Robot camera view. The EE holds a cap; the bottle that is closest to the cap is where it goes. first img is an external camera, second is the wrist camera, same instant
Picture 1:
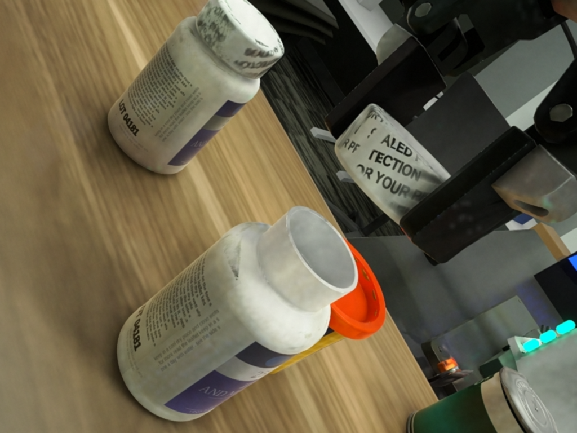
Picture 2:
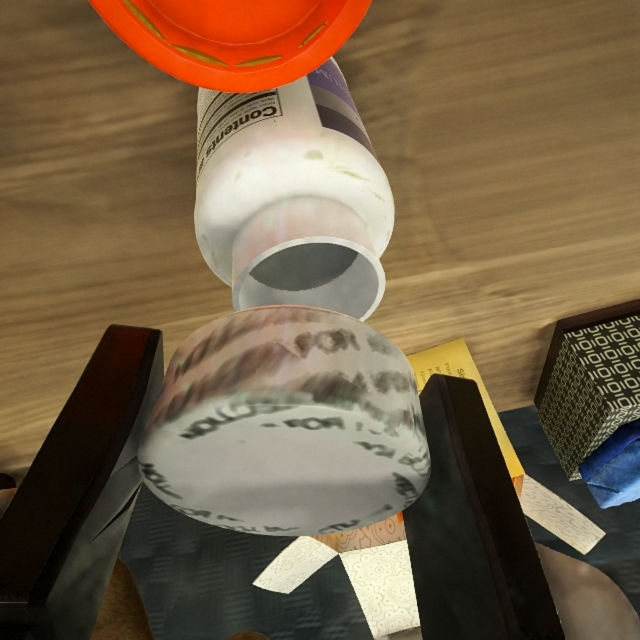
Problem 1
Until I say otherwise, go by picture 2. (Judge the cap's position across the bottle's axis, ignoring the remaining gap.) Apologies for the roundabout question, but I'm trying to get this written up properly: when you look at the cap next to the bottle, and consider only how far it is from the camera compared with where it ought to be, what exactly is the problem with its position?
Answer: It's too close to the camera
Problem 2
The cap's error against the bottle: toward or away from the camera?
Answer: Toward
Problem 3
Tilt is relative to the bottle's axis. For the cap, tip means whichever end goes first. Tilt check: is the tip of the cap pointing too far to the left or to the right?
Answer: right
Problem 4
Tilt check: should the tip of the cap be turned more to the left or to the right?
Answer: left
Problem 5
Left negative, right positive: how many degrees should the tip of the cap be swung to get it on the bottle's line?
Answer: -9°
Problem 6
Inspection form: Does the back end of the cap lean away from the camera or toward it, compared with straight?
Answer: The back end leans 6° toward the camera.
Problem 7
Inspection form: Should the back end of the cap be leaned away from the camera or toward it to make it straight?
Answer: The back end should be leaned 6° away from the camera.
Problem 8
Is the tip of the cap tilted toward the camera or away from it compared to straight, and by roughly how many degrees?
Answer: Away from the camera, 6°
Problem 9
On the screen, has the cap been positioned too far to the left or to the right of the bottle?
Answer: It has been positioned too far to the left.
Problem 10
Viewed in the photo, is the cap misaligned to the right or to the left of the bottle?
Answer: Left
